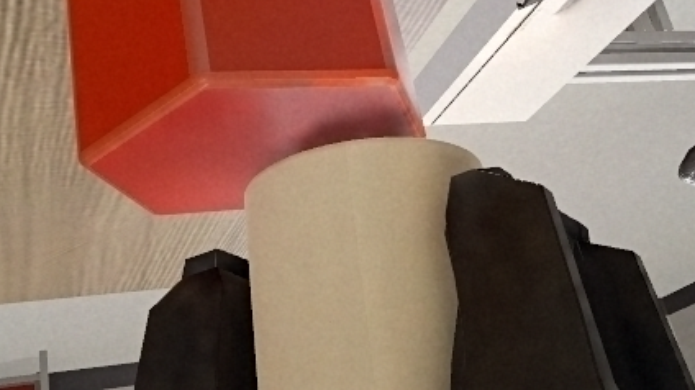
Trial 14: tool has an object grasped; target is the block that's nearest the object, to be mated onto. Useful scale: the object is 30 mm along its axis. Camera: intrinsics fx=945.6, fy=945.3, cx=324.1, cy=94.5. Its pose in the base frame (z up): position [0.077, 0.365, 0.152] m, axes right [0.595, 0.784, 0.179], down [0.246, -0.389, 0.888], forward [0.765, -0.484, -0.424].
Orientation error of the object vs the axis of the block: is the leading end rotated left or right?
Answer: Right

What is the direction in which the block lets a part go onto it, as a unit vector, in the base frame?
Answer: [0.00, 0.00, -1.00]

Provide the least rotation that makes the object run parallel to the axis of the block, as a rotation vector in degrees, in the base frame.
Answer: [-3, 2, 0]

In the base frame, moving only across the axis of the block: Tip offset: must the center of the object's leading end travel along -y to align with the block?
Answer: Yes

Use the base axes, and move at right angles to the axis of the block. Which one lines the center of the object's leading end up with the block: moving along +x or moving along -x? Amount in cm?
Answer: 0.62 cm -x
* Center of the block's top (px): (264, 156)
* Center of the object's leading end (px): (363, 182)
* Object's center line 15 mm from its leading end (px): (379, 307)
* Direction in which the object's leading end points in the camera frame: [-0.11, -0.90, 0.43]
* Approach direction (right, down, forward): [-0.18, -0.89, 0.42]
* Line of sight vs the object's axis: 70°
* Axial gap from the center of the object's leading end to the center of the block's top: 0.56 cm
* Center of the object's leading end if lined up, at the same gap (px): (272, 199)
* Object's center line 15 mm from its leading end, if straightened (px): (389, 306)
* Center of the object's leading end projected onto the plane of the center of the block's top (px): (353, 139)
